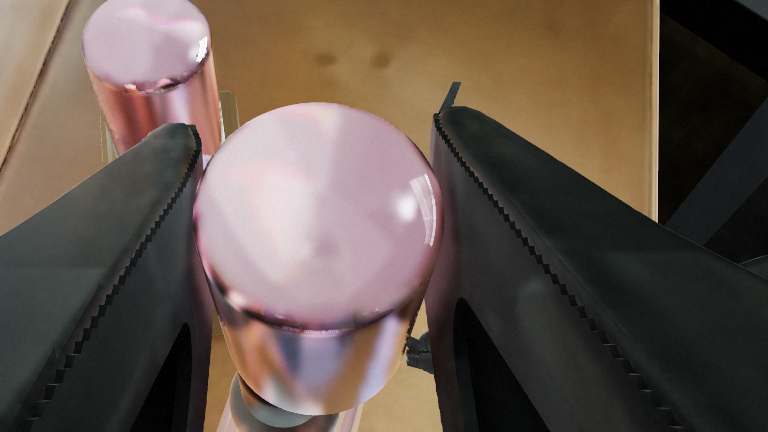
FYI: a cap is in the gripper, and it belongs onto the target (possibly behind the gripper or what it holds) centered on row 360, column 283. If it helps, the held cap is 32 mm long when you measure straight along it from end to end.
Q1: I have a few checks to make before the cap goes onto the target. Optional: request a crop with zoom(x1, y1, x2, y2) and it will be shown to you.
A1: zoom(120, 52, 500, 432)
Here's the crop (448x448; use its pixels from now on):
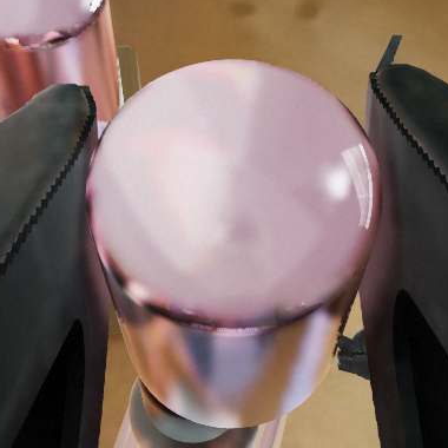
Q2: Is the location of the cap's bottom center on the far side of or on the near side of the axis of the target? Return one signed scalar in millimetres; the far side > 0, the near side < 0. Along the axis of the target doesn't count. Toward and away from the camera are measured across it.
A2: -2
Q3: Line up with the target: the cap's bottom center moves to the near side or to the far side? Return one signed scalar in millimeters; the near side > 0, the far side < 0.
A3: -2
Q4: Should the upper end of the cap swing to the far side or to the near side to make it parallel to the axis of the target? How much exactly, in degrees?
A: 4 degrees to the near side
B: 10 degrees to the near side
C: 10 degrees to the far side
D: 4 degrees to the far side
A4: D
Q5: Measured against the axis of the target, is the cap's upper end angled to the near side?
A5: yes
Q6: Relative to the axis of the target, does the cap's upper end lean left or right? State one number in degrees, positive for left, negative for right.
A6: 1
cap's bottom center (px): (233, 321)
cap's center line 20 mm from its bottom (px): (234, 239)
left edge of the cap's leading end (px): (125, 323)
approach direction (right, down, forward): [-0.08, 0.46, 0.88]
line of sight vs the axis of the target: 18 degrees
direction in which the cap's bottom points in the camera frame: [-0.07, 0.41, 0.91]
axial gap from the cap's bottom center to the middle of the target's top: 18 mm
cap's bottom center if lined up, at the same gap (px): (190, 300)
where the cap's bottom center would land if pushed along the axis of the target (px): (230, 382)
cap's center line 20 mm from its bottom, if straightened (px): (238, 223)
